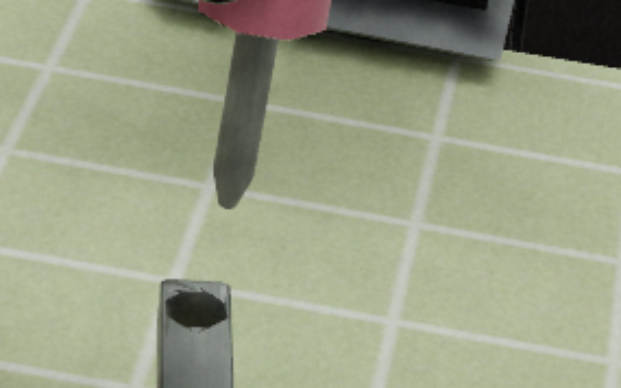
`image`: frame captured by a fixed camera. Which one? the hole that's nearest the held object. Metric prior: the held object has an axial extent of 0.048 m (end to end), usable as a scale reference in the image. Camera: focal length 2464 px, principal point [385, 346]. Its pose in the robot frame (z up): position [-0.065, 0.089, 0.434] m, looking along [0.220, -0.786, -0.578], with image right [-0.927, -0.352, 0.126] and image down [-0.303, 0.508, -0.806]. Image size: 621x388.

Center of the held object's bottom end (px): [227, 206]
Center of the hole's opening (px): [196, 309]
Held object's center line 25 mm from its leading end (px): [259, 19]
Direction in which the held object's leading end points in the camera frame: [-0.19, 0.85, 0.49]
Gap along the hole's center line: 16 mm
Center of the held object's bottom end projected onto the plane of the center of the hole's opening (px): [215, 311]
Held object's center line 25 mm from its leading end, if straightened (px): [246, 26]

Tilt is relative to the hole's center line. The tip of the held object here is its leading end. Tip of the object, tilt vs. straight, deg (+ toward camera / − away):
6°

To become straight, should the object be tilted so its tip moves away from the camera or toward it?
It should be tilted so its tip moves away from the camera.

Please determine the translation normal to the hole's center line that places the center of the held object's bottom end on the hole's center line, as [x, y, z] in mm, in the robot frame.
[2.4, 0.9, 0.0]

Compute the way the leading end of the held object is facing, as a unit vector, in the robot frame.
[0.02, 0.11, -0.99]

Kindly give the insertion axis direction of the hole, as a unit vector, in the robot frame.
[0.00, 0.00, -1.00]

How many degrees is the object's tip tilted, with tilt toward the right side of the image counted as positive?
-4°

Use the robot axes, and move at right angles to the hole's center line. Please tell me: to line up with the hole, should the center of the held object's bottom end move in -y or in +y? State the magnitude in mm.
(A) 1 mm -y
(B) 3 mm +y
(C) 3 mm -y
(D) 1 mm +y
D
